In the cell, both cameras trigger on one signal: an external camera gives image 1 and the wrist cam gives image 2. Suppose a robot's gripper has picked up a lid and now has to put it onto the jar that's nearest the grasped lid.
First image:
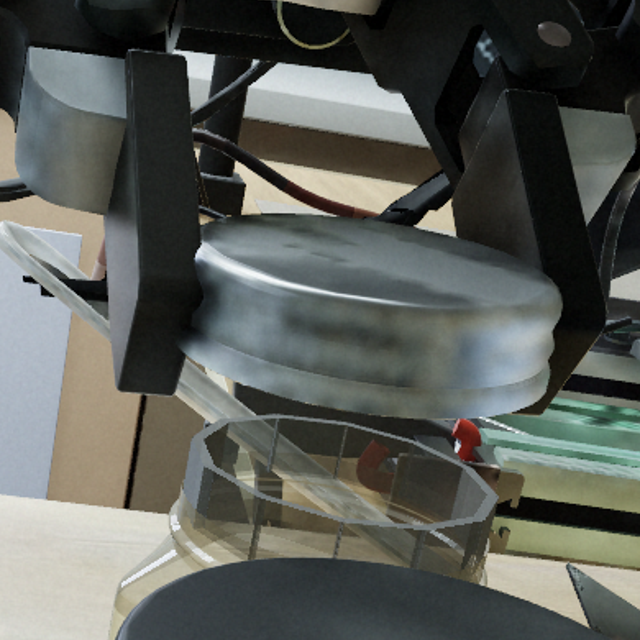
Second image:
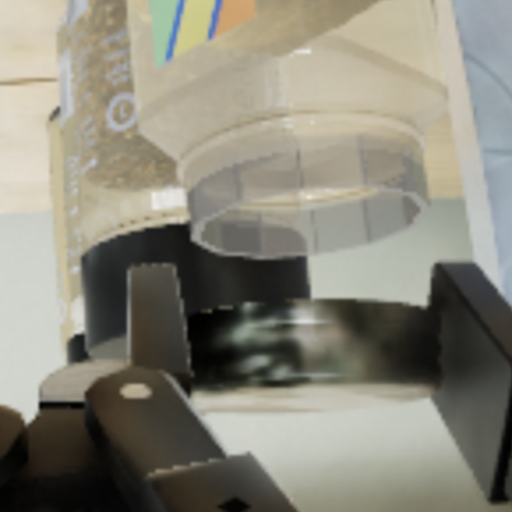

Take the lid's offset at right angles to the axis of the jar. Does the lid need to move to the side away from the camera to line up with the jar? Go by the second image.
No

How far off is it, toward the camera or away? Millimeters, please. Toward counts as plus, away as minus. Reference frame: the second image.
-3 mm

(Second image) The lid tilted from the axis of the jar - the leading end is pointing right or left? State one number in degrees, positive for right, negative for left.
3

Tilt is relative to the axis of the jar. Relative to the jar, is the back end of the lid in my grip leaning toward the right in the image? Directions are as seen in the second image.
No

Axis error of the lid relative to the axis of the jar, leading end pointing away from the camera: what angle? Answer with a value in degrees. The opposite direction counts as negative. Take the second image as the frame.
-1

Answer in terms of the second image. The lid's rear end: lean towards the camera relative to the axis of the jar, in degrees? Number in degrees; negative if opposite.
-1

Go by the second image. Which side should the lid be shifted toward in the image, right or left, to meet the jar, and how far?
Right, 3 mm

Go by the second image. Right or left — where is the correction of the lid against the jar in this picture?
Right
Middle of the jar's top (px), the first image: (344, 466)
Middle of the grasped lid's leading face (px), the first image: (357, 352)
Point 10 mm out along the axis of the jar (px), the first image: (360, 389)
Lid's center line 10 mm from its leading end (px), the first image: (371, 269)
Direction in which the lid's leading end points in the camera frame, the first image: [-0.12, 0.92, 0.38]
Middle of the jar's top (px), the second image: (310, 224)
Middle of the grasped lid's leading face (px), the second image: (301, 326)
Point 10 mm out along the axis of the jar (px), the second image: (317, 286)
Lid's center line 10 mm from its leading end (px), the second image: (304, 390)
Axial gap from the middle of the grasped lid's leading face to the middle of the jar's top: 15 mm
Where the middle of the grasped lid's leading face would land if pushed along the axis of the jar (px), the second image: (291, 231)
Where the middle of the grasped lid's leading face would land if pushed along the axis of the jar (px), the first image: (331, 474)

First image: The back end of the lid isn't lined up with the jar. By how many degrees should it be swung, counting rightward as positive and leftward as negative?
+2°

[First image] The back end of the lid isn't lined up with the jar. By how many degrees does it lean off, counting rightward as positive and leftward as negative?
-2°
